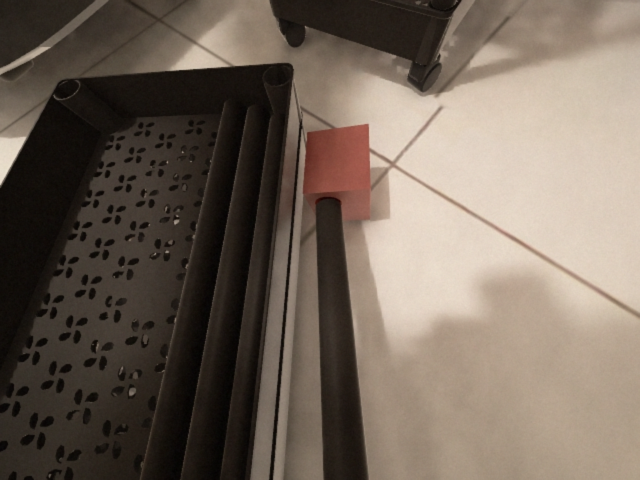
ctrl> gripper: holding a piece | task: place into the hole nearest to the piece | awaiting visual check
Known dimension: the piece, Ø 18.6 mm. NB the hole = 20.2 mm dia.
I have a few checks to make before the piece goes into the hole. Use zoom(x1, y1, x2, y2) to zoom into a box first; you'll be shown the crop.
zoom(250, 160, 380, 290)
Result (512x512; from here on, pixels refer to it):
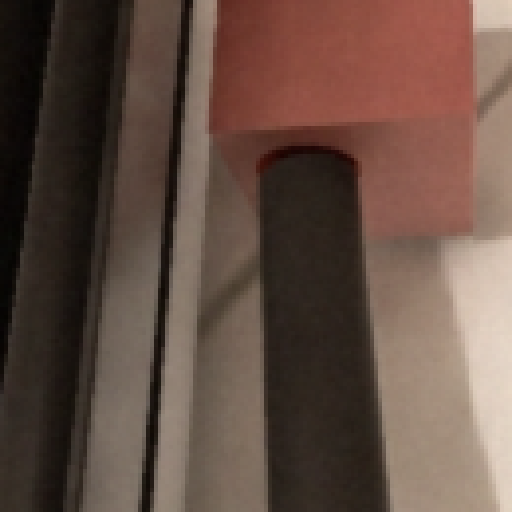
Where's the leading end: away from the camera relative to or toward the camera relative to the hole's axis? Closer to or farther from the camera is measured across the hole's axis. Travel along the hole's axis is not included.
Toward
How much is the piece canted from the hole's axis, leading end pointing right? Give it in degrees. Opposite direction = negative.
-5
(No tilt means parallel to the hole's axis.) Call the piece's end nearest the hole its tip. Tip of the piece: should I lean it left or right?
Right.
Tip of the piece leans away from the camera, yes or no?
Yes
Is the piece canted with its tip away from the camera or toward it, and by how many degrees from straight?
Tip away from the camera, 12°
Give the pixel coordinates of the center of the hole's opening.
[308, 170]
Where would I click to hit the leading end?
[308, 185]
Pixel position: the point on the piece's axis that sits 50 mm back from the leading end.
[325, 441]
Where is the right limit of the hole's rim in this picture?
[361, 172]
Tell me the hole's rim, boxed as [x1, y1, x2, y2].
[255, 144, 361, 193]
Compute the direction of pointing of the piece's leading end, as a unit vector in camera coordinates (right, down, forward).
[-0.03, -0.87, 0.49]
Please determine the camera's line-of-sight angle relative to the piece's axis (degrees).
52°
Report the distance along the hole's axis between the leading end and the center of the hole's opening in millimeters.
5.3 mm
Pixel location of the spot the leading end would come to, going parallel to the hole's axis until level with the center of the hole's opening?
[309, 159]
